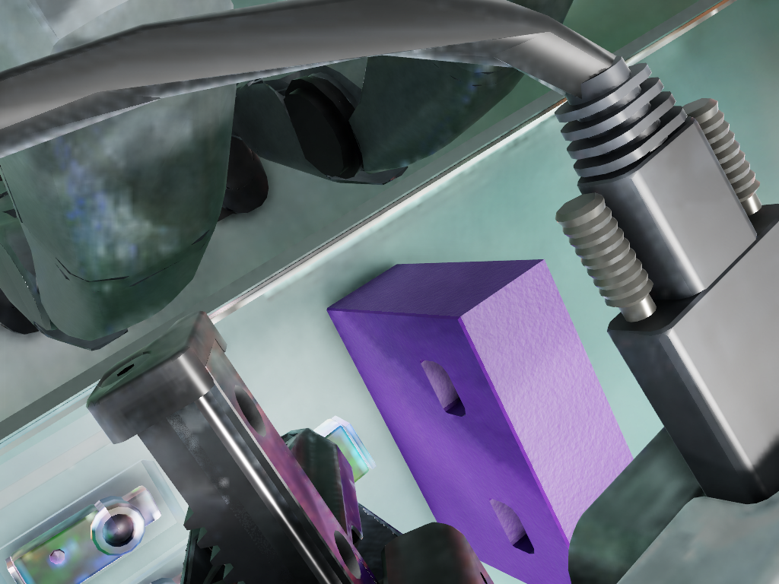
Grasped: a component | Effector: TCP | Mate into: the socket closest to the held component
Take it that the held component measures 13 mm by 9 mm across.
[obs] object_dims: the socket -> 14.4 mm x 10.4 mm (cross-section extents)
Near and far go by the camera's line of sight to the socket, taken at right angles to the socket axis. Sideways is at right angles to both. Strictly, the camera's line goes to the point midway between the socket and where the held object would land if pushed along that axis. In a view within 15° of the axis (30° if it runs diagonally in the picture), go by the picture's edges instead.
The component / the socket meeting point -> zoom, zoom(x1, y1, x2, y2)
zoom(270, 320, 500, 550)
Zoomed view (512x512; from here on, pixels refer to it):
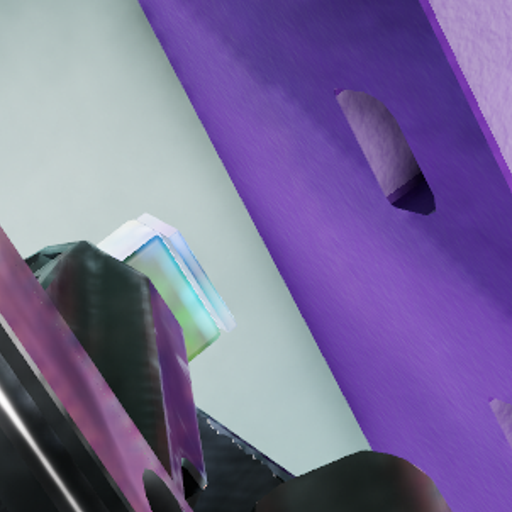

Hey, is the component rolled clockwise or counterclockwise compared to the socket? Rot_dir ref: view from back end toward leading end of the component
clockwise

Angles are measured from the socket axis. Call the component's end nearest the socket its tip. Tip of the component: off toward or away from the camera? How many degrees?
Toward, 5°

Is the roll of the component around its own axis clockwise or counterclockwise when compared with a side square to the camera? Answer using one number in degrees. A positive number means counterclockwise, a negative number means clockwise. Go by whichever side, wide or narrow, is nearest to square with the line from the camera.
-25
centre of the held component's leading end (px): (192, 267)
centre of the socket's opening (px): (387, 152)
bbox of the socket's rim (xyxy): [333, 88, 435, 215]
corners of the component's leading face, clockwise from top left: (143, 208), (176, 225), (241, 328), (206, 307)
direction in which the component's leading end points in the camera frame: [0.76, -0.56, 0.32]
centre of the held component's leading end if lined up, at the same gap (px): (202, 286)
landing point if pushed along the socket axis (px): (378, 134)
